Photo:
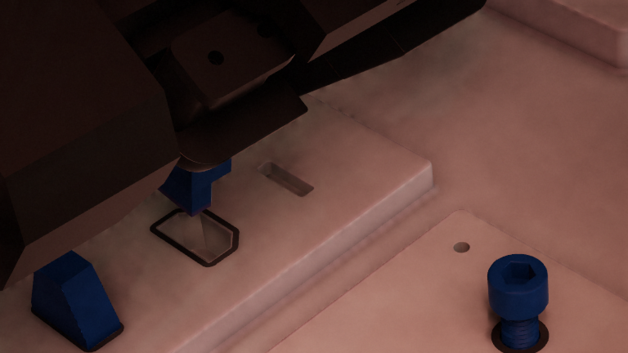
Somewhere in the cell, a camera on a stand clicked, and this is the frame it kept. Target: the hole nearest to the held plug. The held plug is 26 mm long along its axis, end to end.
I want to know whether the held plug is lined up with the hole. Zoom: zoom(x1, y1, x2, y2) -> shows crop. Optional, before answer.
zoom(120, 130, 280, 290)
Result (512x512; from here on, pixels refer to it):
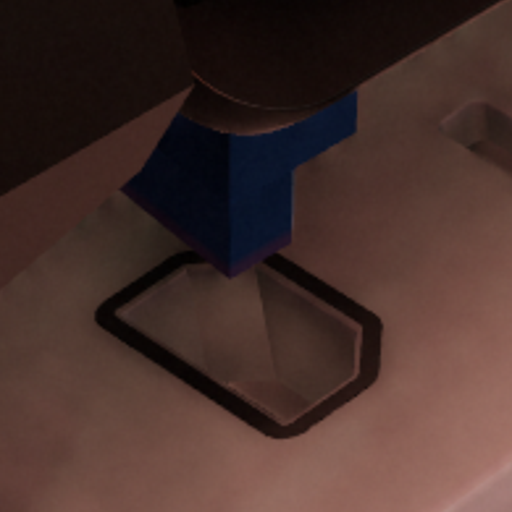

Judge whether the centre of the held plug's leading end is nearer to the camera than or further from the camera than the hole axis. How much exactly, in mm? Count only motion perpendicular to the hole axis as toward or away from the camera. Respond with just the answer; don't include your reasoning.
Further, 6 mm

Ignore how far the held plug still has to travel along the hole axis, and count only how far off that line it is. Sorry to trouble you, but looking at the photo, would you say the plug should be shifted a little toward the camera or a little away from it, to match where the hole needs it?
toward

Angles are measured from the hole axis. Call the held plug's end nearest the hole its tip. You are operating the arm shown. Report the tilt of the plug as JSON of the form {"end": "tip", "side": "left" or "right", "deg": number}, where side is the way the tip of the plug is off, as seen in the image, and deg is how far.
{"end": "tip", "side": "left", "deg": 8.3}

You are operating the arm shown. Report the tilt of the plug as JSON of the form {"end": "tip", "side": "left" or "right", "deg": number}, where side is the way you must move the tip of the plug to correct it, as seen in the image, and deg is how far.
{"end": "tip", "side": "right", "deg": 8.3}

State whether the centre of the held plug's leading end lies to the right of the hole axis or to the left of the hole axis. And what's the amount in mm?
Left, 2 mm

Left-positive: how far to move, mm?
-2 mm

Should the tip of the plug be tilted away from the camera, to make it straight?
No
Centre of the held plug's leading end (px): (197, 195)
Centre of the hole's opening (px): (253, 330)
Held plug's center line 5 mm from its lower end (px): (197, 145)
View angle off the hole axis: 49.3°
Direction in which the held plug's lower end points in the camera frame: [-0.05, 0.73, 0.68]
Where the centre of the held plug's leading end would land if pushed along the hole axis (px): (215, 288)
